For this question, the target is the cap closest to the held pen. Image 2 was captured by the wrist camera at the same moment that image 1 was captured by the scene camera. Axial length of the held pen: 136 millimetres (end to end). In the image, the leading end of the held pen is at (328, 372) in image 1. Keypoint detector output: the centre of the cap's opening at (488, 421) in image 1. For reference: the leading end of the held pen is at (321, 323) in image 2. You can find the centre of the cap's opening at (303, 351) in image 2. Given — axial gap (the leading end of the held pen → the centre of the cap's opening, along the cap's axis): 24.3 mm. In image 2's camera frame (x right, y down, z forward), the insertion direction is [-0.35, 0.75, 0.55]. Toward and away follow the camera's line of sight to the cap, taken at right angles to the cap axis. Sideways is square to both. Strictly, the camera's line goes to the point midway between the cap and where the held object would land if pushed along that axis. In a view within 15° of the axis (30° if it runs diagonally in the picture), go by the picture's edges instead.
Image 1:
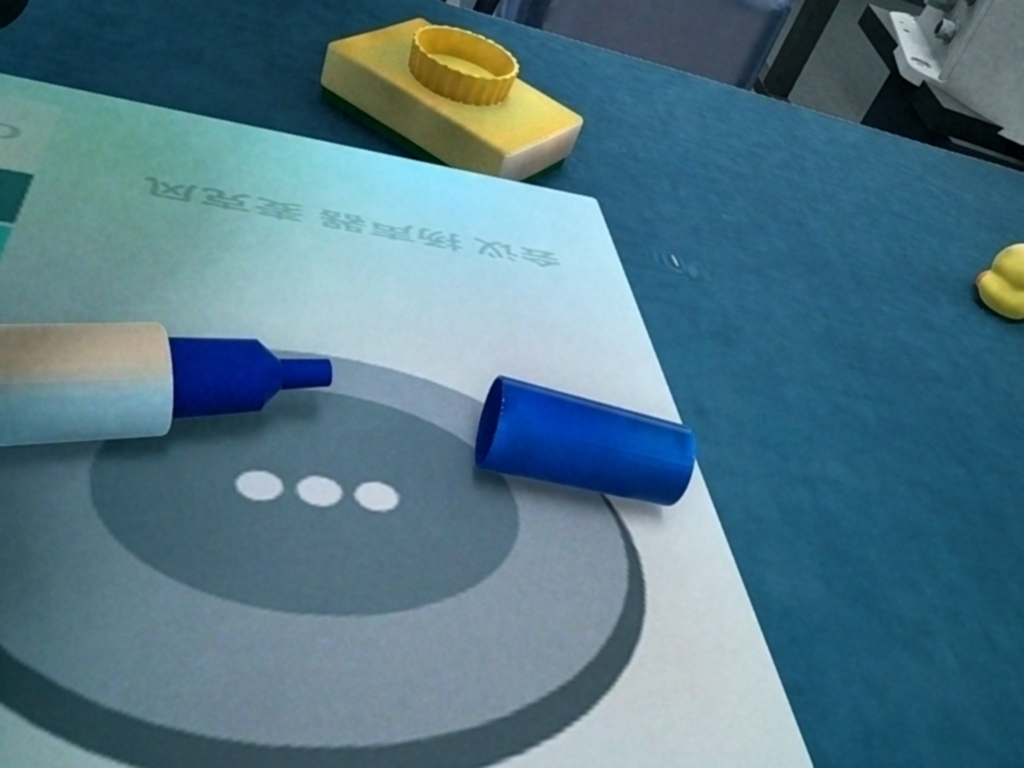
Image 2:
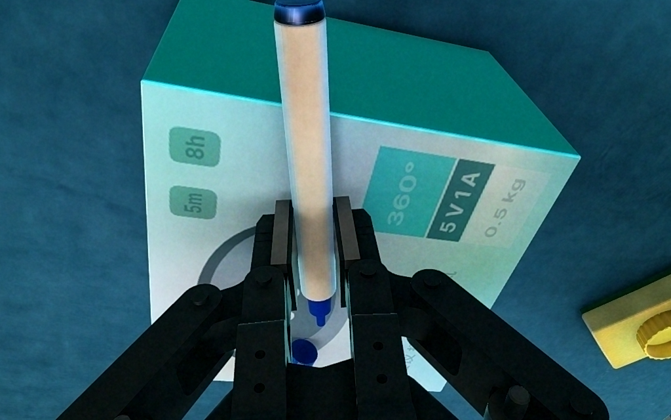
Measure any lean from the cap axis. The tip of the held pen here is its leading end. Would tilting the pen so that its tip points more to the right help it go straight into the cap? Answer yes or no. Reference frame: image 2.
no
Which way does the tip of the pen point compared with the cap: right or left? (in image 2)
Right
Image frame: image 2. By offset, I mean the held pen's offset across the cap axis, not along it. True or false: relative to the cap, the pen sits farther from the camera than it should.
False
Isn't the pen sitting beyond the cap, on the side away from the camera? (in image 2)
No
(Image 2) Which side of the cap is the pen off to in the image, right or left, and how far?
Right, 0.9 mm
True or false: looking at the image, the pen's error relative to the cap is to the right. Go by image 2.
True
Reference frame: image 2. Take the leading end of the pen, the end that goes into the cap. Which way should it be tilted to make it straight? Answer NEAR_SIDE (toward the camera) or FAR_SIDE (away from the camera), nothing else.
NEAR_SIDE
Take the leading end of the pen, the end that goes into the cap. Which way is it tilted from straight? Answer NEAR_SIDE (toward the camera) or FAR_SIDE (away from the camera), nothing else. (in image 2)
FAR_SIDE
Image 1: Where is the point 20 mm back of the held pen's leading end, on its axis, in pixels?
(180, 378)
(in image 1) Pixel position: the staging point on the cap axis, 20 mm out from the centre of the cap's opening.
(354, 389)
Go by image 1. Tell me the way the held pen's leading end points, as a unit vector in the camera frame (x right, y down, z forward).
[0.88, -0.04, 0.47]
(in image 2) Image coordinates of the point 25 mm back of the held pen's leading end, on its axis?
(318, 283)
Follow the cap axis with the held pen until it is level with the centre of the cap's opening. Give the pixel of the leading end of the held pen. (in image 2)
(304, 354)
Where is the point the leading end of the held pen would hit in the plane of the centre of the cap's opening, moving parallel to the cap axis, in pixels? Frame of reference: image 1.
(492, 411)
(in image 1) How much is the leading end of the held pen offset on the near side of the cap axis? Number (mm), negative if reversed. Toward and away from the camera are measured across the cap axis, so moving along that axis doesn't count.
1.3
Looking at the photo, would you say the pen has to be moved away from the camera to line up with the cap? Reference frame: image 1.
Yes
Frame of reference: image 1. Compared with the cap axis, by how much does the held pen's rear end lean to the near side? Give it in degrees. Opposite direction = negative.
16.2
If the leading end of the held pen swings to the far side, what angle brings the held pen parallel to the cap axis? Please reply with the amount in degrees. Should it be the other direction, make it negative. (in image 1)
-16.2
